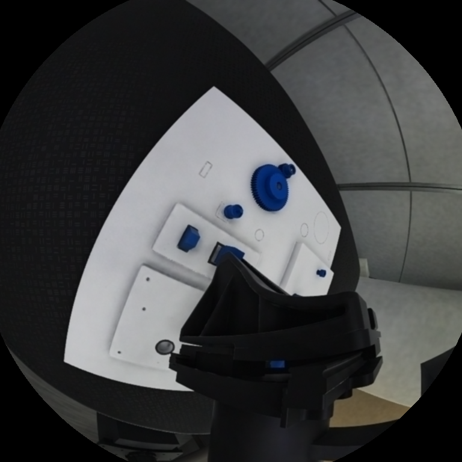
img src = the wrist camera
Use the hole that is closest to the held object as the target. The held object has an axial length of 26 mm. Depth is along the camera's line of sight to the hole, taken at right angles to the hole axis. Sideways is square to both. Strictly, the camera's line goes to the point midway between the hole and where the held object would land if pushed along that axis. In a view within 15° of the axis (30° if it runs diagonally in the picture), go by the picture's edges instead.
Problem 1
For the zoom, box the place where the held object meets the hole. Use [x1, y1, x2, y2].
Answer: [180, 200, 280, 300]
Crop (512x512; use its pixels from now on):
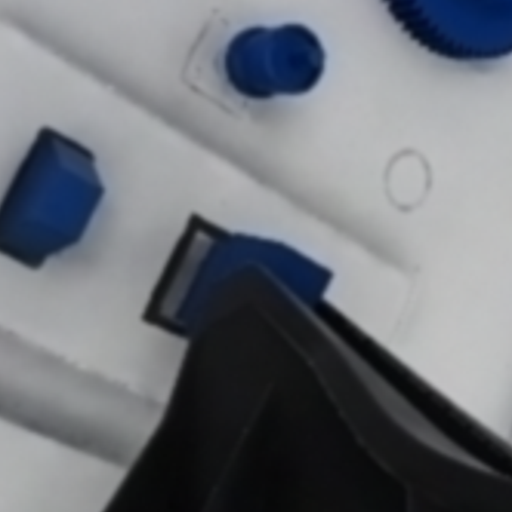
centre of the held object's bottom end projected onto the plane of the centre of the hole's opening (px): [186, 281]
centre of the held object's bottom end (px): [209, 289]
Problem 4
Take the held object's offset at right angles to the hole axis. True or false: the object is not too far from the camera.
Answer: True
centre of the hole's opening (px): [197, 281]
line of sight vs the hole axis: 29°
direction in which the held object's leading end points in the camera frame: [-0.50, -0.03, 0.87]
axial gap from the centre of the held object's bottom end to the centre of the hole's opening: 9 mm
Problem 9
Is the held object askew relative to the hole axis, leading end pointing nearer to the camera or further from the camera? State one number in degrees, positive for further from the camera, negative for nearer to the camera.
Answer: 2
